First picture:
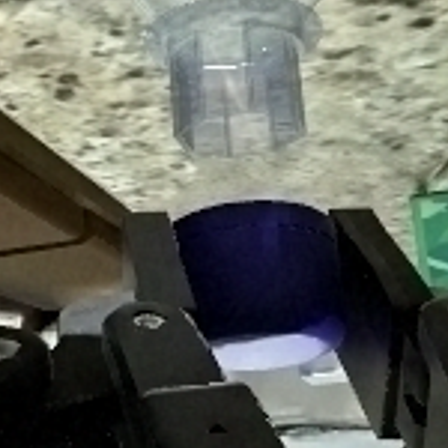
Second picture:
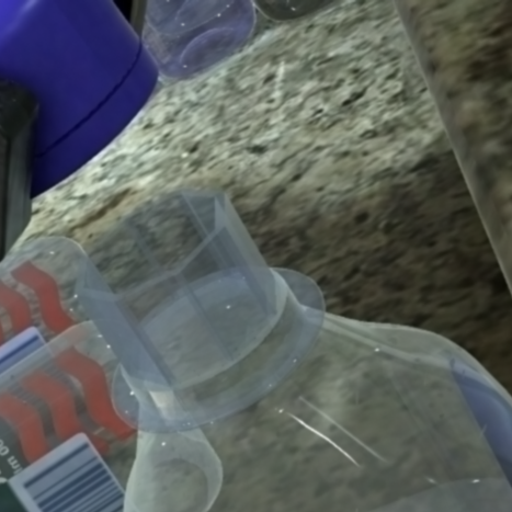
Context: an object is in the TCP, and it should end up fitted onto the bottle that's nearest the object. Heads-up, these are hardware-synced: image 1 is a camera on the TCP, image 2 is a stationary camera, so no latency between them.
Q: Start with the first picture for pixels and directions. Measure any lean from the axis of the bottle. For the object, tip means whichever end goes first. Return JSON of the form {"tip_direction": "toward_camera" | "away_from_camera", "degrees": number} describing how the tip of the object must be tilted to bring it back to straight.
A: {"tip_direction": "toward_camera", "degrees": 6}
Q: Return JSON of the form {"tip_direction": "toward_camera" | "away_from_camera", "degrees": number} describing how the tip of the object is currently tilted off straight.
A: {"tip_direction": "away_from_camera", "degrees": 6}
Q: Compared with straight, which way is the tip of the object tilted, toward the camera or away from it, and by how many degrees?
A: Away from the camera, 6°
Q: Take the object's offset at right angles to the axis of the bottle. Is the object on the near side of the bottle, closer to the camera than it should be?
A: Yes
